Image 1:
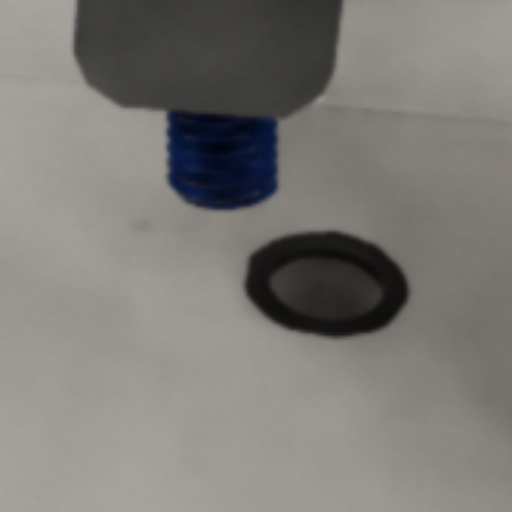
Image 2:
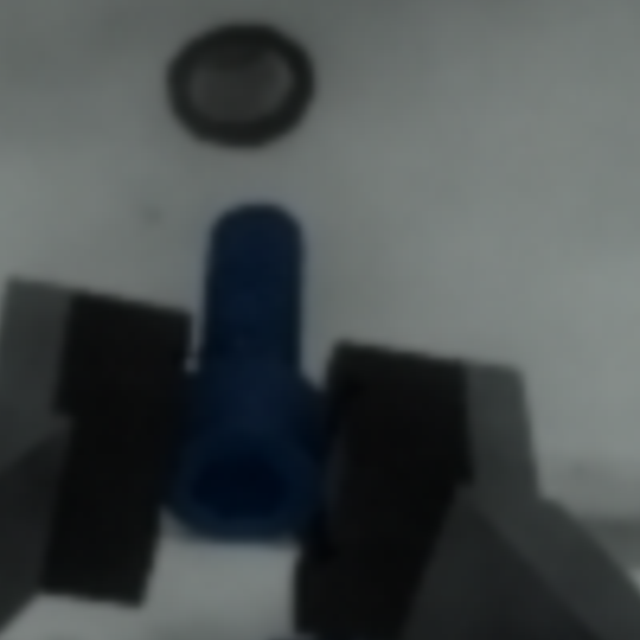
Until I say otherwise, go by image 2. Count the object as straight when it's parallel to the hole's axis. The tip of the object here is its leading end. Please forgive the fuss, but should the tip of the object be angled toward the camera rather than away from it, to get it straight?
No

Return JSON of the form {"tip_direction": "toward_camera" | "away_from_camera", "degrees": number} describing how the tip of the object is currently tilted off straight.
{"tip_direction": "toward_camera", "degrees": 4}

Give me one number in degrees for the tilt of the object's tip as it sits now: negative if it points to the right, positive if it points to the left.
-10°

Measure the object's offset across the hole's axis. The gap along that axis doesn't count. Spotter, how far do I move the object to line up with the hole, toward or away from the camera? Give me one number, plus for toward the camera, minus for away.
+9 mm

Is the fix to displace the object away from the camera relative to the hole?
No

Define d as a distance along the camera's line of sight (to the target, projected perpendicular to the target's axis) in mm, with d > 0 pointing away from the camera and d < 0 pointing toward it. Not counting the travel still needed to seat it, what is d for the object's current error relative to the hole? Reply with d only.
9
